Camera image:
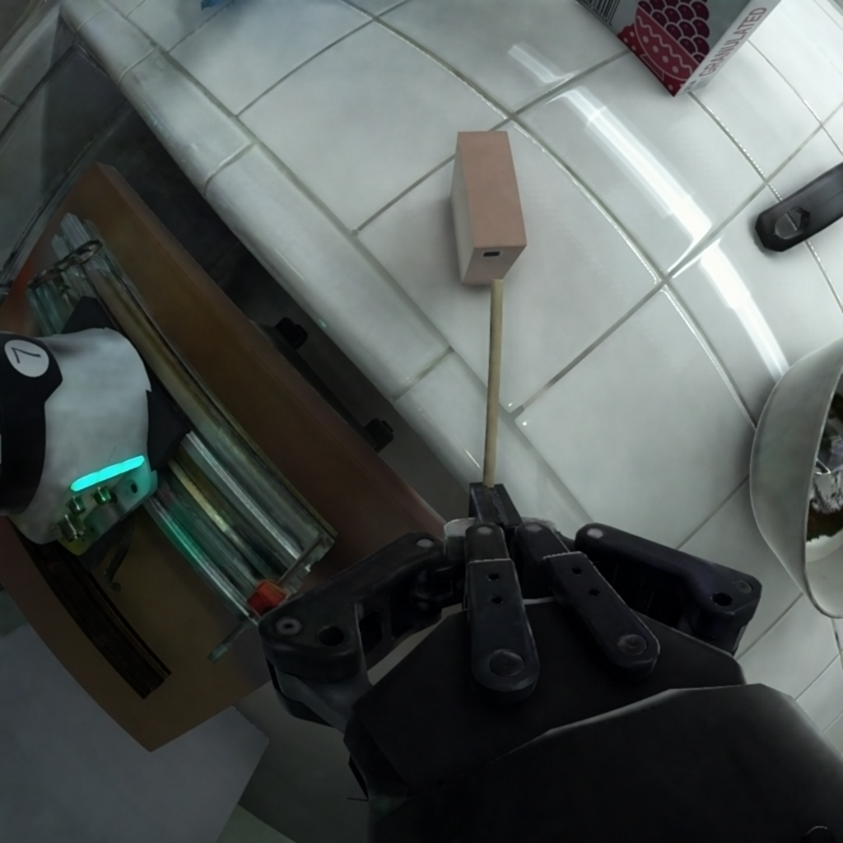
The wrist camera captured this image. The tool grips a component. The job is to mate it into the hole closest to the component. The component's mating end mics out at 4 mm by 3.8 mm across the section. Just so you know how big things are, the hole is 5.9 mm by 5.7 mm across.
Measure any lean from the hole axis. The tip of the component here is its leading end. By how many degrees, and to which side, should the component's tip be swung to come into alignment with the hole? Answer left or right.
8 degrees, left

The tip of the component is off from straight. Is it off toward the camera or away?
toward

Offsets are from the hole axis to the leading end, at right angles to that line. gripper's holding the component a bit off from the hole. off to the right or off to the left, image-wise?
to the right
